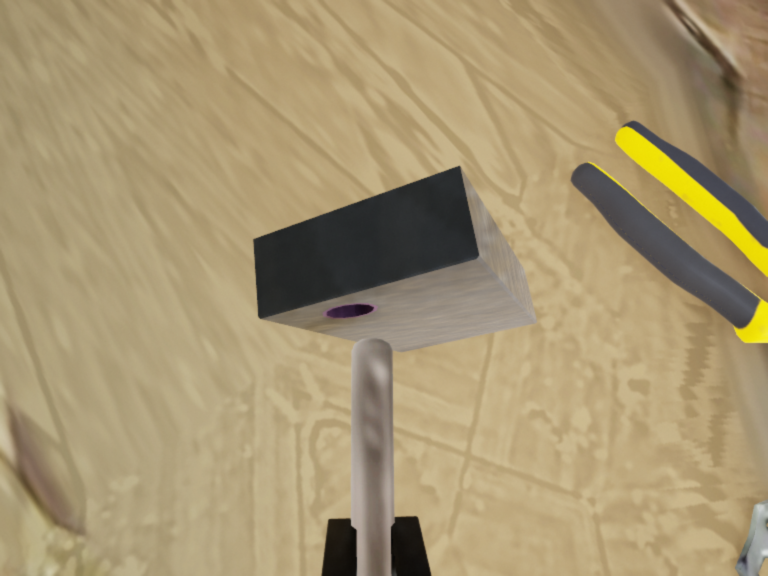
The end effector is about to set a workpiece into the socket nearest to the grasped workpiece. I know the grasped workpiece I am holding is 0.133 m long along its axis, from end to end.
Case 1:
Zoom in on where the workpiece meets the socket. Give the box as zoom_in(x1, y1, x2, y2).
zoom_in(240, 240, 490, 490)
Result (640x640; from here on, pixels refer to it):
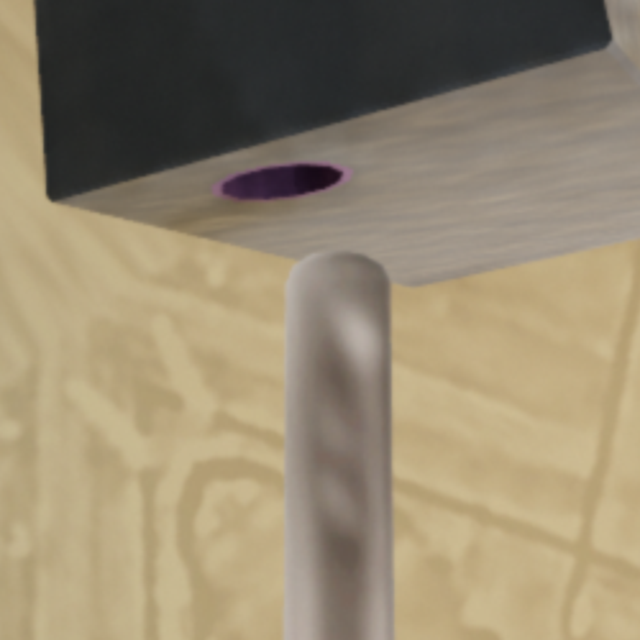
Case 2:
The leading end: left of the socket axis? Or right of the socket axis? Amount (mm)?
5 mm right
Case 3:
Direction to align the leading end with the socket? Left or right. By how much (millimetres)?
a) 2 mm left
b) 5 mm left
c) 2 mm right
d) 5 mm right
b
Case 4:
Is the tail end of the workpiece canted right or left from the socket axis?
left
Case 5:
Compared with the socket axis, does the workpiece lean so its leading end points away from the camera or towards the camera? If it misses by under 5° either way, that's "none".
towards
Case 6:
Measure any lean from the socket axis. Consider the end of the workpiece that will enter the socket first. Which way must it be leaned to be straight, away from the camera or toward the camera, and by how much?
Away from the camera, 6.7°
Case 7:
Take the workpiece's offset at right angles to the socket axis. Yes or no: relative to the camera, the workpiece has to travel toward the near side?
Yes
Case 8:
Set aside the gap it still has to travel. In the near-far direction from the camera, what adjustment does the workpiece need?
Move it nearer the camera.
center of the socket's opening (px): (282,182)
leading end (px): (336,250)
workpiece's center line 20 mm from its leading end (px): (339,428)
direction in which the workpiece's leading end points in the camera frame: [-0.02, -0.98, 0.19]
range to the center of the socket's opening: 14.0 cm
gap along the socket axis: 8 mm
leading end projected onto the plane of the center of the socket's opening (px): (327,181)
